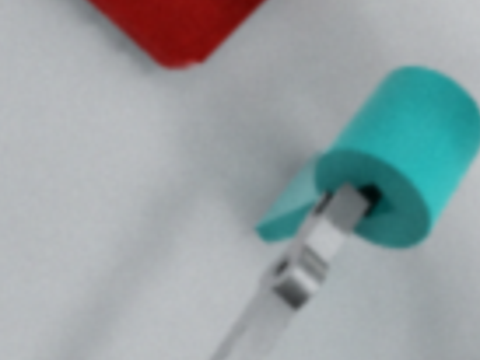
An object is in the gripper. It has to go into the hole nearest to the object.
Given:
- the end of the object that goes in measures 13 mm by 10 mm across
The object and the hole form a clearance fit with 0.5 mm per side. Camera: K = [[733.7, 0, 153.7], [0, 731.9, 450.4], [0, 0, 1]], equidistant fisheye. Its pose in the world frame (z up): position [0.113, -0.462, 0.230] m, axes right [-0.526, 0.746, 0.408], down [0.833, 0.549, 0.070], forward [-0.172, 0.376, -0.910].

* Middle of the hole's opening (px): (370, 201)
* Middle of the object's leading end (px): (347, 196)
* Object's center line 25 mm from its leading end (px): (306, 256)
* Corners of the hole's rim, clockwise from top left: (344, 193), (374, 182), (396, 210), (366, 218)
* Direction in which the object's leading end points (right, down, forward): [0.57, -0.82, 0.10]
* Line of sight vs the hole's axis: 53 degrees
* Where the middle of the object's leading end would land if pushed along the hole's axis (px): (350, 192)
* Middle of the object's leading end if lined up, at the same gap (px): (367, 205)
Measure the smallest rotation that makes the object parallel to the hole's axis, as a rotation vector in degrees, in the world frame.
[0, -5, -4]
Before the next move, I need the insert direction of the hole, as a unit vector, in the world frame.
[-1.00, 0.07, 0.00]
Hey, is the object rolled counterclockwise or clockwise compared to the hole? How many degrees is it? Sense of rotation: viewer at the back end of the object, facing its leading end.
Can't tell exactly from this view: somewhere between 15 degrees clockwise and 18 degrees counterclockwise. A closer look or another angle would help.
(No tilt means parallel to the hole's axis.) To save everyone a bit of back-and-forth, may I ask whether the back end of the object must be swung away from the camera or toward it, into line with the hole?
Toward
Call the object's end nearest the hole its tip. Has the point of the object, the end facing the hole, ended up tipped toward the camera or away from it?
Toward the camera
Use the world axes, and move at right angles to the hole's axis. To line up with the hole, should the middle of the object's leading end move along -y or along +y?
+y
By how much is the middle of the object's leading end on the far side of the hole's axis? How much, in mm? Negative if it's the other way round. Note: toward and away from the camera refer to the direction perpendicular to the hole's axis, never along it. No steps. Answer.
2.1
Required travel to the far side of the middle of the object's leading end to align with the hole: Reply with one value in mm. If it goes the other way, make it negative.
-2.1
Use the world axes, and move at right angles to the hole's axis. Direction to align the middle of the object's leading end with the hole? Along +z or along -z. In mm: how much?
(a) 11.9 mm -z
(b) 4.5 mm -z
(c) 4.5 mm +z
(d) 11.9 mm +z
c
